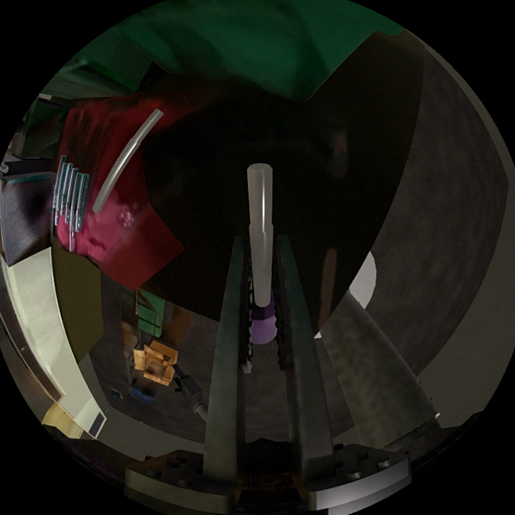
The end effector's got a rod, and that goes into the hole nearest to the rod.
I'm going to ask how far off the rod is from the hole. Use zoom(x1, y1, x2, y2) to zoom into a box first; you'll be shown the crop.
zoom(210, 220, 310, 320)
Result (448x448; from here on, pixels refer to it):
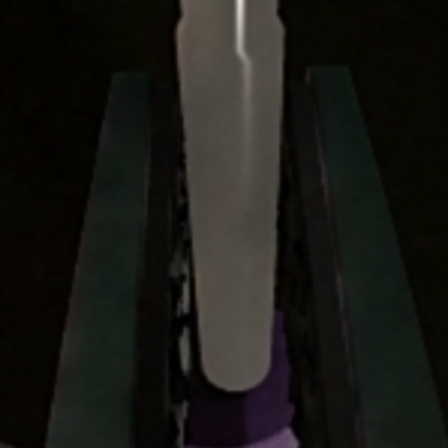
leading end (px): (236, 365)
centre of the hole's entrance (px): (221, 367)
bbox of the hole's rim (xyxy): [184, 339, 257, 397]
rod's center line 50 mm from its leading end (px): (231, 103)
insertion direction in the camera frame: [0.03, 0.75, 0.66]
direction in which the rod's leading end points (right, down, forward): [0.03, 0.68, 0.73]
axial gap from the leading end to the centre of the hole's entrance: 3 mm
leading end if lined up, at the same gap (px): (220, 354)
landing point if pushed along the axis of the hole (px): (236, 378)

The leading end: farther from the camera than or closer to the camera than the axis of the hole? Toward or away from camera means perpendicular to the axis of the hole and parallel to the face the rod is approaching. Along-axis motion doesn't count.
closer

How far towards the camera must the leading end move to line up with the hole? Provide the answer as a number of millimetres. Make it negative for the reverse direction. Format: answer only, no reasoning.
-2

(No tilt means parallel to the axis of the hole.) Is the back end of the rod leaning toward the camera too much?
Yes

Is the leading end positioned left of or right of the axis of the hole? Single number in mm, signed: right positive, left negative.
2
